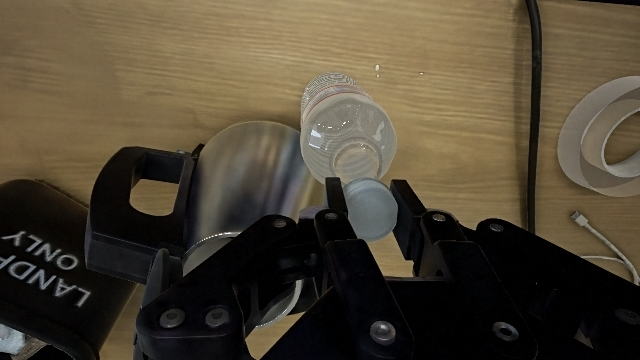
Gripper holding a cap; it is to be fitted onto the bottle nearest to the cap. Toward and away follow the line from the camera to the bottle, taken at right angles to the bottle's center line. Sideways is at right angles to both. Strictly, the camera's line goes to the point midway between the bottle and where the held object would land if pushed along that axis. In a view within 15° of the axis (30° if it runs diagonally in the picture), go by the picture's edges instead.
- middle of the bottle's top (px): [358, 170]
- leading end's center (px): [364, 206]
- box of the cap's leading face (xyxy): [334, 177, 394, 235]
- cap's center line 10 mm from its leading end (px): [368, 213]
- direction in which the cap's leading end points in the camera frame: [-0.05, -0.25, 0.97]
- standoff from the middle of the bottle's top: 28 mm
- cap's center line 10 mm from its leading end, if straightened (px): [368, 217]
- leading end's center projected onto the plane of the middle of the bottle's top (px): [356, 182]
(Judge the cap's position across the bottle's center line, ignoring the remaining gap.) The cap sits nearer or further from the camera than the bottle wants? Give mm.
Further, 7 mm.
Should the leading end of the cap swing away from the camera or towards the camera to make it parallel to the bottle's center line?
towards
